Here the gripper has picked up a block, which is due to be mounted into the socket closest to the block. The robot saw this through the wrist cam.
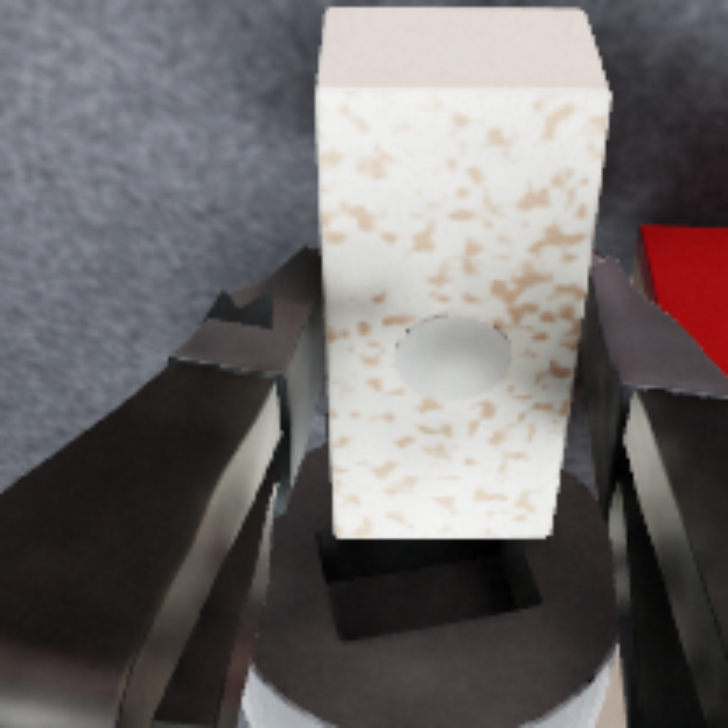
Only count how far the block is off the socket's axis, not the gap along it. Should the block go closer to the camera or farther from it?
Farther
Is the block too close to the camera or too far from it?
Too close
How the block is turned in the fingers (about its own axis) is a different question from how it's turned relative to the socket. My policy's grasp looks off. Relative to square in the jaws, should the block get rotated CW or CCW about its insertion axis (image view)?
CW
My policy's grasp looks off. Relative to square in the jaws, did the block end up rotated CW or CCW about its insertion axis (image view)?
CCW
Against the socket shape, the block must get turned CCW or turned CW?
CCW
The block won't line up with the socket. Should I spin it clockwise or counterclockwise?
Spin it 12.3° counterclockwise.
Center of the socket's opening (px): [426, 568]
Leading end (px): [441, 487]
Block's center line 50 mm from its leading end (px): [453, 215]
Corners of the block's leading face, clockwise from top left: [339, 437], [537, 436], [550, 539], [334, 541]
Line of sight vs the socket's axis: 35.8°
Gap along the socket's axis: 24.8 mm
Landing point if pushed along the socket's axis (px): [435, 583]
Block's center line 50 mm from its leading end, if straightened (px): [454, 217]
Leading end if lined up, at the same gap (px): [430, 472]
